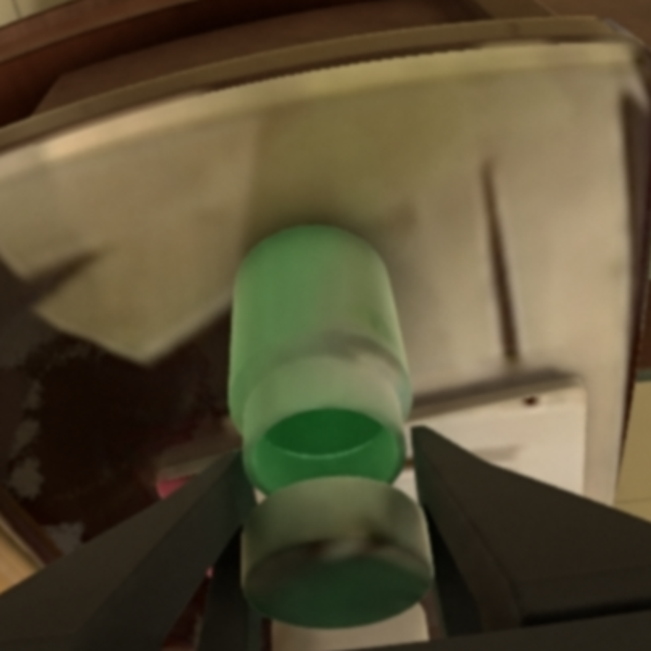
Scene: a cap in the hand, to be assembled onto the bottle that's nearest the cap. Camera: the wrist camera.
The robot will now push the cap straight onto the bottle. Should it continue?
Not yet. Swing the cap's back end 4 degrees nearer to the camera, pivoting on its leading end. Shift the cap 0.5 mm to the left and 12.5 mm nearer to the camera. Then guide it straight on.
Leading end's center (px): x=334, y=530
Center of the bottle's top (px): x=325, y=462
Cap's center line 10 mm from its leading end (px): x=338, y=584
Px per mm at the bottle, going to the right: 6.6
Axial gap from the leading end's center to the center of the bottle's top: 3.4 mm
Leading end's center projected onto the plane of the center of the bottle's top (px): x=332, y=513
